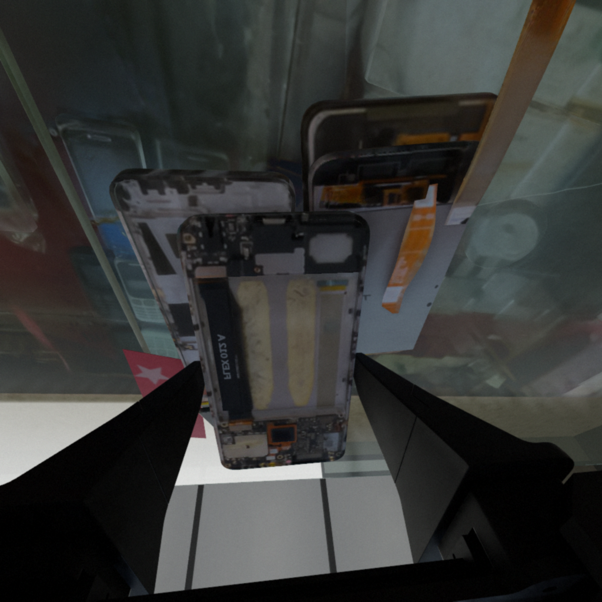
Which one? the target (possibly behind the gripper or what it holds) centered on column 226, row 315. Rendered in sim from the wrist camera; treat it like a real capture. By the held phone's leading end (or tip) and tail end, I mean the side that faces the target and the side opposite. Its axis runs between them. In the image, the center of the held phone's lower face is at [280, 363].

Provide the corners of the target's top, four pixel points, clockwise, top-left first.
[98, 172], [298, 178], [285, 380], [190, 384]
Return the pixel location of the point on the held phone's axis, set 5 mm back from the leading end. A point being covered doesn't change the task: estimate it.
[280, 370]
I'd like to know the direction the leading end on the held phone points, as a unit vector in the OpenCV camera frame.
[-0.10, -0.48, 0.87]
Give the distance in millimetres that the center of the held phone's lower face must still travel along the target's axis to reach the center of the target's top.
31.2 mm
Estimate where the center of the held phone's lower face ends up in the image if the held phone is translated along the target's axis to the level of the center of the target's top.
[278, 312]
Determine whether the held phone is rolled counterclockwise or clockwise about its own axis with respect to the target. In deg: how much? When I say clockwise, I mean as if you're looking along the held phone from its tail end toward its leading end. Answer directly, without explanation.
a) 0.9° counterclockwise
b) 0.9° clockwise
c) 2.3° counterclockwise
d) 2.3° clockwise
c
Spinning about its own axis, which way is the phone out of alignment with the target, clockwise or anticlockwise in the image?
It's out anticlockwise.
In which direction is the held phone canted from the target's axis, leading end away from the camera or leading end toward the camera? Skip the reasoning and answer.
Away
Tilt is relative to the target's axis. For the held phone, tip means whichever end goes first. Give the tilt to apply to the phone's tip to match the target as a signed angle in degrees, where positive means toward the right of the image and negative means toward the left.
-1.7°
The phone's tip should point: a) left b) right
a
